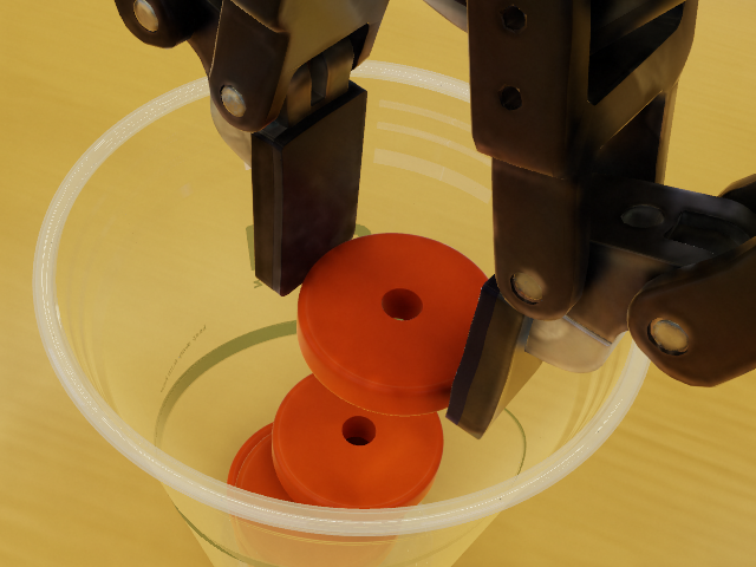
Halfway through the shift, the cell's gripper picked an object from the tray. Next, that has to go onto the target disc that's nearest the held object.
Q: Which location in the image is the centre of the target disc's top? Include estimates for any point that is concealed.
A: [359, 430]
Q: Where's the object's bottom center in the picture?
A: [396, 334]
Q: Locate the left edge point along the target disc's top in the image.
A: [274, 417]
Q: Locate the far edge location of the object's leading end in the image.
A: [406, 261]
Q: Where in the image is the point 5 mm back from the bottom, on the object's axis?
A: [399, 318]
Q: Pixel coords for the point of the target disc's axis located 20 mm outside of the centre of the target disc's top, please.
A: [365, 378]
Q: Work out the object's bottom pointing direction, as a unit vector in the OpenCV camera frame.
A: [-0.09, 0.65, 0.76]
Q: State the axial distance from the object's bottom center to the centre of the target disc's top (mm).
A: 35 mm
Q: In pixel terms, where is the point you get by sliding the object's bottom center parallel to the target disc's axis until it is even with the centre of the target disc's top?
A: [380, 429]
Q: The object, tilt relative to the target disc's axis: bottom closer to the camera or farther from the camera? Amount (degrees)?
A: 0°
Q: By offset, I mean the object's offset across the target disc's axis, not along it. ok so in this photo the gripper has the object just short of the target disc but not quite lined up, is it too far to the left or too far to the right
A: too far to the right
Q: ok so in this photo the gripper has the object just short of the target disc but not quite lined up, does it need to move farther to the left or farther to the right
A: farther to the left
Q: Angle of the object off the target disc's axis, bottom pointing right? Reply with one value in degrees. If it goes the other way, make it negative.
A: 0
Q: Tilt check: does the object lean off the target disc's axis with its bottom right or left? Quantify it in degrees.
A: 0°
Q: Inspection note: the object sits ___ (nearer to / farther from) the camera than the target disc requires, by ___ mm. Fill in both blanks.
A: Farther from, 1 mm
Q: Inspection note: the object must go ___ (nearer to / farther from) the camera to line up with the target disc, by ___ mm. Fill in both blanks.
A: Nearer to, 1 mm
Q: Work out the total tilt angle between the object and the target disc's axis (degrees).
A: 1°
